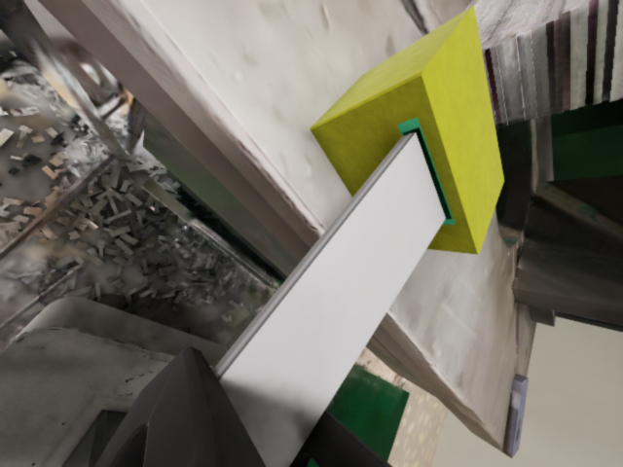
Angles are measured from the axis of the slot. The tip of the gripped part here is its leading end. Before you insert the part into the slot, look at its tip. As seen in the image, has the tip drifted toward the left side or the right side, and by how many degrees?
The right side, 5 degrees
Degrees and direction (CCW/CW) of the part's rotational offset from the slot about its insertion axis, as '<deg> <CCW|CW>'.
2 CW
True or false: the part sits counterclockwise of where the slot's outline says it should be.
False.
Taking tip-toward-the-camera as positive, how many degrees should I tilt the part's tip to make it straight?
-5 degrees
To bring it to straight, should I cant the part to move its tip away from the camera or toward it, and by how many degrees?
Tip away from the camera, 5°
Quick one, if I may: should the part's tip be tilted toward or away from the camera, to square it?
Away
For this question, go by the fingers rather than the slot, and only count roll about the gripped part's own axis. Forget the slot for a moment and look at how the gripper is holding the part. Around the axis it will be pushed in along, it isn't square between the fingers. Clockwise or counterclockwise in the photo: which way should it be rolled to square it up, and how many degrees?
counterclockwise, 2 degrees
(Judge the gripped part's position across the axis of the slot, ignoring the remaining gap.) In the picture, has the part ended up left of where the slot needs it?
Yes
